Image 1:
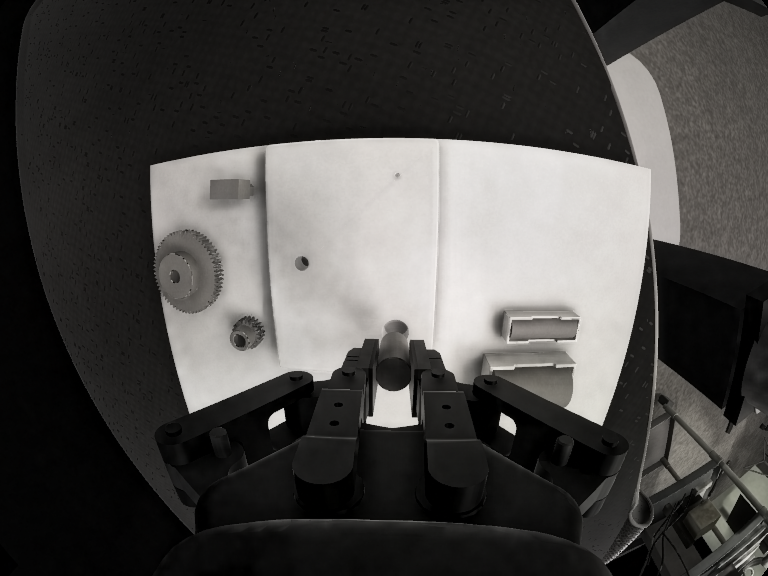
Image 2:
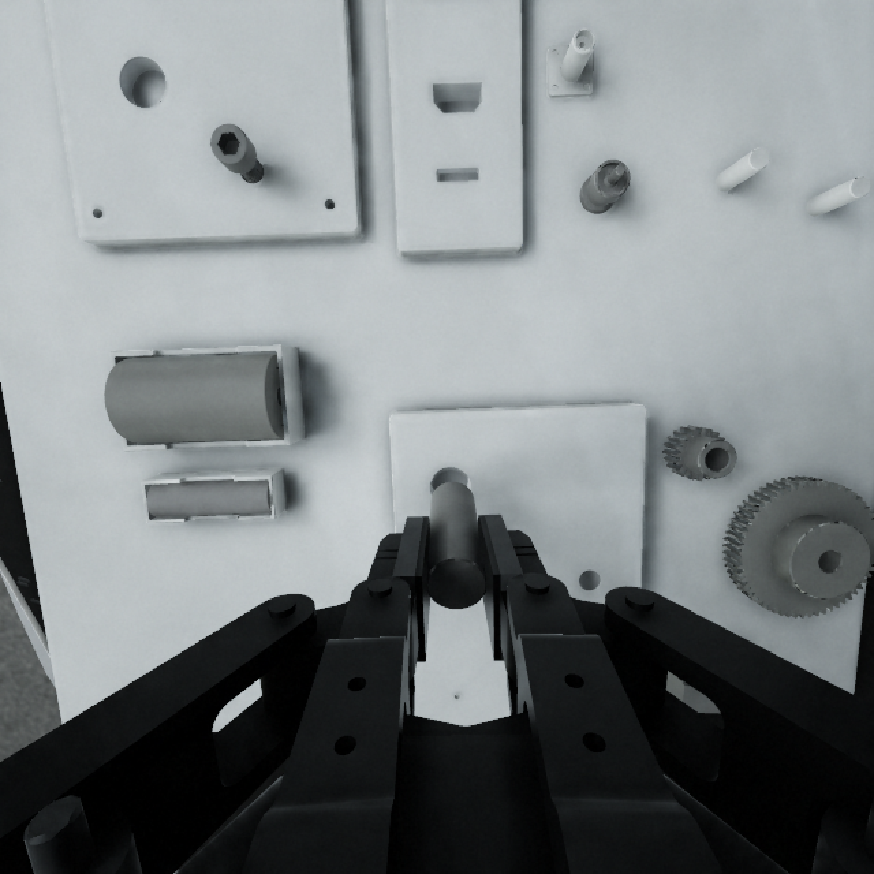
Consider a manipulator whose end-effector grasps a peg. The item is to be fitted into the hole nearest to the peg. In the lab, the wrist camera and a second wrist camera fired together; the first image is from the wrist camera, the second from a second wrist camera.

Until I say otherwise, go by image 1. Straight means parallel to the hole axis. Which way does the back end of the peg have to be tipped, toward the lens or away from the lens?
Away from the lens
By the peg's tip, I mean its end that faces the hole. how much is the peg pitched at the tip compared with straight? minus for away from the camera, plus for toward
-10°
